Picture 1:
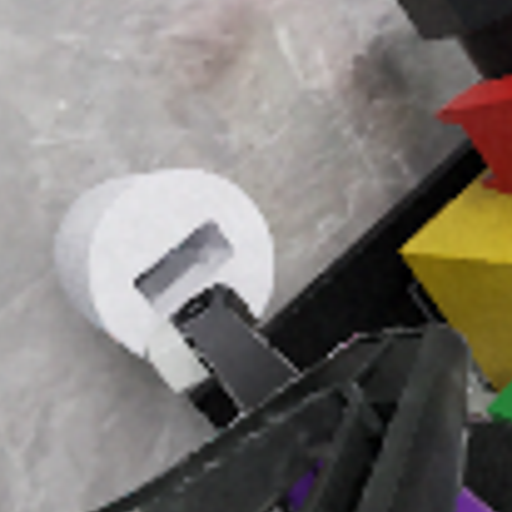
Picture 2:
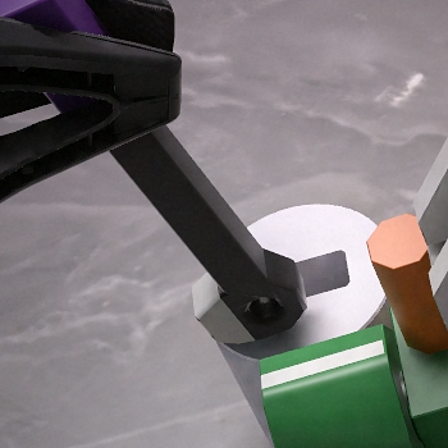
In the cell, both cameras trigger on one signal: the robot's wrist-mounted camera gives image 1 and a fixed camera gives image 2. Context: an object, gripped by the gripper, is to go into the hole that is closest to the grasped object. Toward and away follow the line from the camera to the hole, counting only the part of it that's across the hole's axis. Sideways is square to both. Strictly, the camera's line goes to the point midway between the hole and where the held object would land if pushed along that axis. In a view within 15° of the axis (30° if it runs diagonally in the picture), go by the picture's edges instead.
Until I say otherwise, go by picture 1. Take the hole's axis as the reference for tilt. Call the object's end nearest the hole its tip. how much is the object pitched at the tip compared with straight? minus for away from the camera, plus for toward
-5°

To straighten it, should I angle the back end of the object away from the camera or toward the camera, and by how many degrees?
Away from the camera, 5 degrees

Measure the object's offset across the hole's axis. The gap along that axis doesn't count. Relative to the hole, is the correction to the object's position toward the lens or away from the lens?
Toward the lens

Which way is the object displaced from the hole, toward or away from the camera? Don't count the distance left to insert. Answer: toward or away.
away

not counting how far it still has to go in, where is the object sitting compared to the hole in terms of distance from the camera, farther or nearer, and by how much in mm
farther, 5 mm

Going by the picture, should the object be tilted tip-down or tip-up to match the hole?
tip-down

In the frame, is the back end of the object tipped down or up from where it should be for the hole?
down

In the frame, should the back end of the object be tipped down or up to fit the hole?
up

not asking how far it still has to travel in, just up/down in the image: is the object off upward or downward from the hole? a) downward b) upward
a

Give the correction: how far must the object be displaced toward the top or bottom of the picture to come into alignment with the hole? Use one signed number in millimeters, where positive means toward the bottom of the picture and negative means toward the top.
-11 mm

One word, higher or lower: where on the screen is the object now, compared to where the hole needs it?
lower
